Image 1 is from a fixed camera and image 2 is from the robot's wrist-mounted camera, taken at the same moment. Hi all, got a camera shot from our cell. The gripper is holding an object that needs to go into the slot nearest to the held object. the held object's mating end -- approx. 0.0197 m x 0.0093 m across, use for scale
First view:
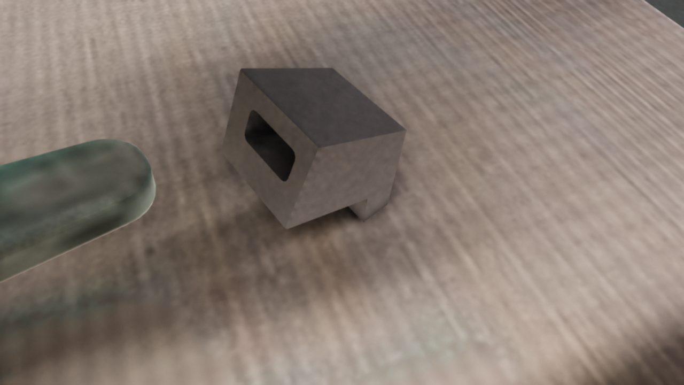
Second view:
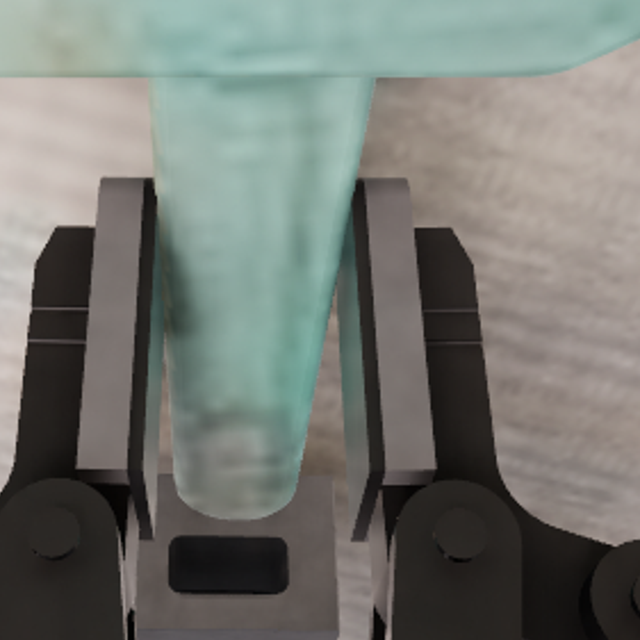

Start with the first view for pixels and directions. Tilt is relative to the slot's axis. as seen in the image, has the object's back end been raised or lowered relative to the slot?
it's been lowered.
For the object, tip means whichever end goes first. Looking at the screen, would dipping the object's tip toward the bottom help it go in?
Yes
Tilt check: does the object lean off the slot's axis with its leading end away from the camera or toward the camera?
Toward
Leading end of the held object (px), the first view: [149, 166]
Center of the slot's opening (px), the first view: [268, 145]
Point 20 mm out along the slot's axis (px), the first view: [197, 157]
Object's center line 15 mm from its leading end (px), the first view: [68, 195]
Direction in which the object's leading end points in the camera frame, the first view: [0.74, -0.40, 0.53]
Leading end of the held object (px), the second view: [235, 499]
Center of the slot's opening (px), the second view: [228, 564]
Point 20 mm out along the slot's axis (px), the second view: [232, 524]
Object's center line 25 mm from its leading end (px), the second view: [241, 392]
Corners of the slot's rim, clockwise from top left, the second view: [168, 535], [287, 536], [289, 594], [167, 593]
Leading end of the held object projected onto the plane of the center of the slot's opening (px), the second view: [228, 564]
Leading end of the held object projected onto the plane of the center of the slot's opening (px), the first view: [268, 145]
